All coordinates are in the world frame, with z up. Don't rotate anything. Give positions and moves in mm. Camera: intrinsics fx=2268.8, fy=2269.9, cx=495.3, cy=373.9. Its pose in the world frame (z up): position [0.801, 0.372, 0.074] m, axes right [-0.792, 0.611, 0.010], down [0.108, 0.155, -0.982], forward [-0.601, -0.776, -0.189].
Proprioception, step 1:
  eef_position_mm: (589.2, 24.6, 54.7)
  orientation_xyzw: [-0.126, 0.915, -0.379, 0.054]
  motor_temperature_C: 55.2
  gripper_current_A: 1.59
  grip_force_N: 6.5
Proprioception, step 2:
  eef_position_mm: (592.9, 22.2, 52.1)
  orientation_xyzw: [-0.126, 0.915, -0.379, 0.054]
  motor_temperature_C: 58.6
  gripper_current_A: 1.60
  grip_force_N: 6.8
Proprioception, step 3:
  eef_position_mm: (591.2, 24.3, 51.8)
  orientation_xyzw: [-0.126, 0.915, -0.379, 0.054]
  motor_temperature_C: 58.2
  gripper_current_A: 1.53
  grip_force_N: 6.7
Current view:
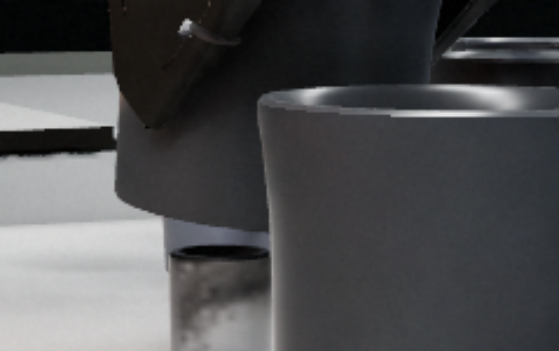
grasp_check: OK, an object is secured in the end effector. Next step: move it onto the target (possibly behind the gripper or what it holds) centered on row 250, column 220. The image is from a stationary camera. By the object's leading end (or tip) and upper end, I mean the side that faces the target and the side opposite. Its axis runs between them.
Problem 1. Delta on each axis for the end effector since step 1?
(2.0, -0.3, -2.9)
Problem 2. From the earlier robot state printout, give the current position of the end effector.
(591.2, 24.3, 51.8)
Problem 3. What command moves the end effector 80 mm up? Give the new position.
(591.2, 24.3, 131.8)
